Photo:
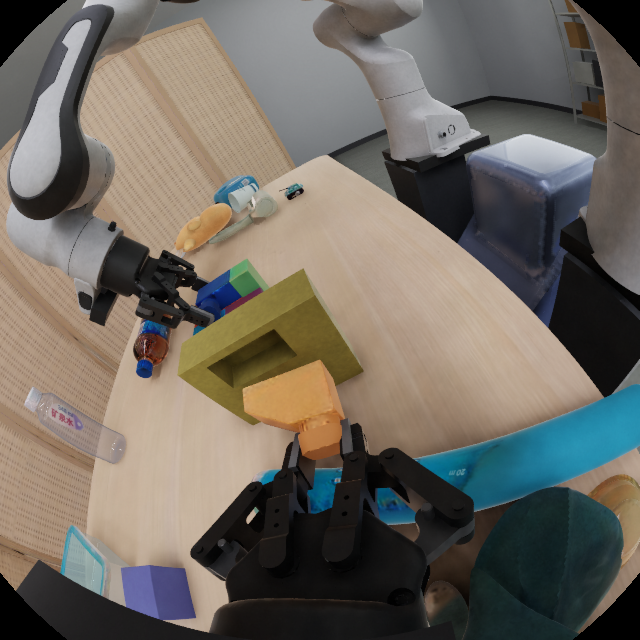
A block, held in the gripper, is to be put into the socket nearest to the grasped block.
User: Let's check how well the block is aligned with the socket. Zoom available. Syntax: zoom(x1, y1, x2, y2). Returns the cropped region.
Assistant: zoom(130, 240, 420, 530)
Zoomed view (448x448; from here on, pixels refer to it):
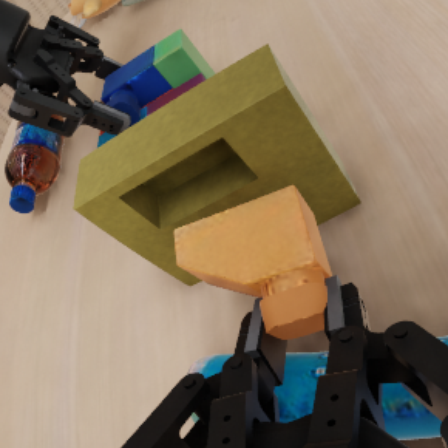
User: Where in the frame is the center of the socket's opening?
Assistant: (188,188)
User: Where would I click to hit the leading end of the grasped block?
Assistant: (244,221)
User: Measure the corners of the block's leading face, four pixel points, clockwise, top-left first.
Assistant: (172,228), (293,183), (313,213), (204,252)
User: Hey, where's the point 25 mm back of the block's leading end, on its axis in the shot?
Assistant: (254,269)
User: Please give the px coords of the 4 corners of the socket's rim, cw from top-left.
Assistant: (118,197), (222,137), (259,178), (160,230)
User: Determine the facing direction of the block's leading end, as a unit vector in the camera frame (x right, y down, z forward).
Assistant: [-0.23, -0.72, 0.65]
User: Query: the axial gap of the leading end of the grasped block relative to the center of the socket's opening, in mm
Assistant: 27
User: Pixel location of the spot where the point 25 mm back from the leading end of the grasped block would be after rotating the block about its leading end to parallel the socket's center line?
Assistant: (255,265)
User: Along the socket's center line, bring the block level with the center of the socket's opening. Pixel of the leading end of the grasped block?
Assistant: (235,181)
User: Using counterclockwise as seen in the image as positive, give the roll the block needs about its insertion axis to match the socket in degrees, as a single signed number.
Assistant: 6
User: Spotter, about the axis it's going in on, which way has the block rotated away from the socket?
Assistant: Clockwise
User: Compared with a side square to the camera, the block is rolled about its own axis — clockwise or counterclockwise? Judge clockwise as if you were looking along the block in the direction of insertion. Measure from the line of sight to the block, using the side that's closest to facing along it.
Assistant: Counterclockwise
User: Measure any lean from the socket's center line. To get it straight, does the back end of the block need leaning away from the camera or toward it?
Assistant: Toward the camera
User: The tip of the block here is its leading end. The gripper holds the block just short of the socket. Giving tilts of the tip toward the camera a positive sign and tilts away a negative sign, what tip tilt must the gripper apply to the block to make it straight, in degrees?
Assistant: -8°
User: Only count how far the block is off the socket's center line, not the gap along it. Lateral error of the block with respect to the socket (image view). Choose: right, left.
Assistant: Right
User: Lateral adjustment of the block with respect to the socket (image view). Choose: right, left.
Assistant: Left
